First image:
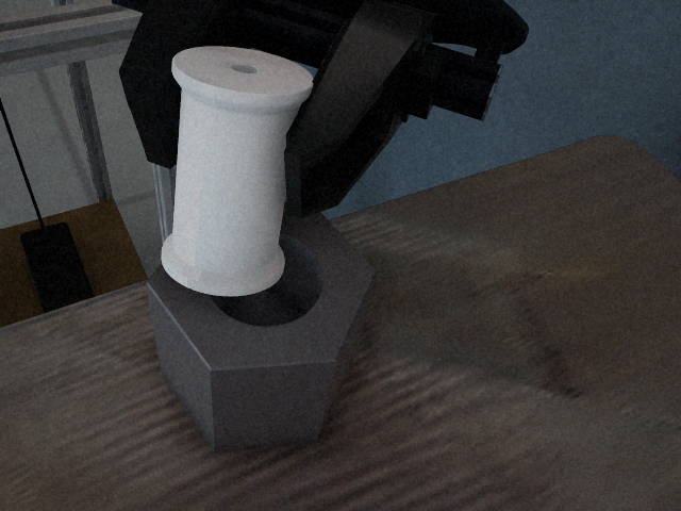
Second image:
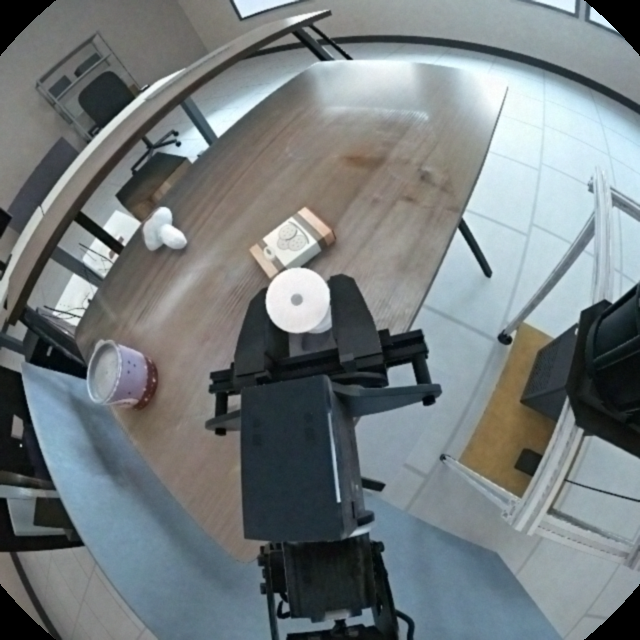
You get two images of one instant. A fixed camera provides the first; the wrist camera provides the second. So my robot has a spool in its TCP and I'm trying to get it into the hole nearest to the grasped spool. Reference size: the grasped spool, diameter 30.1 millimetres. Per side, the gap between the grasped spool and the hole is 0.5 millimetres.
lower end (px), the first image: (223, 261)
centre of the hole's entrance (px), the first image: (265, 276)
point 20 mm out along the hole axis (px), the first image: (268, 227)
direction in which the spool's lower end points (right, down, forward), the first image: [-0.18, 0.84, 0.52]
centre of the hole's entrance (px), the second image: (308, 327)
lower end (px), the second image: (315, 308)
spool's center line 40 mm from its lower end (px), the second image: (301, 302)
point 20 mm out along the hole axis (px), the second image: (298, 316)
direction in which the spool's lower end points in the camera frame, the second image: [0.16, 0.04, 0.99]
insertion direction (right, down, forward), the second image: [0.28, 0.36, 0.89]
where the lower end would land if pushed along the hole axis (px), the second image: (319, 315)
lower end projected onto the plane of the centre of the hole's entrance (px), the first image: (224, 284)

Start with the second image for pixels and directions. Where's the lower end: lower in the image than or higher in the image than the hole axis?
higher

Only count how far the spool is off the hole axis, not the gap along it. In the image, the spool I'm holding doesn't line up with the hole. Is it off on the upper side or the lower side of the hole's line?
upper

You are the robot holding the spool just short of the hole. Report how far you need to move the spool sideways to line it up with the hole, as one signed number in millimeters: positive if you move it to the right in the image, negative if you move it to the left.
-7.4 mm

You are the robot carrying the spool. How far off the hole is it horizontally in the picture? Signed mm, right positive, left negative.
+7.4 mm

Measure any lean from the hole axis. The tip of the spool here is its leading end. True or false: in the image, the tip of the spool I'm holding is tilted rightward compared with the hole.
False

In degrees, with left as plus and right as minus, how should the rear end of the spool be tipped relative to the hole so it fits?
+6°

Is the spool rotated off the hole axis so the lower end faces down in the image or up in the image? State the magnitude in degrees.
up, 19°

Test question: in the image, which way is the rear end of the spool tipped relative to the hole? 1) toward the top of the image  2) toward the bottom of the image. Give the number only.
2

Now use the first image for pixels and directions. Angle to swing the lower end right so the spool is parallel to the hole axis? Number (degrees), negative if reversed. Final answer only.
5

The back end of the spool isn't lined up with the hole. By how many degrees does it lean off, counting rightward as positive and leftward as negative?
+5°
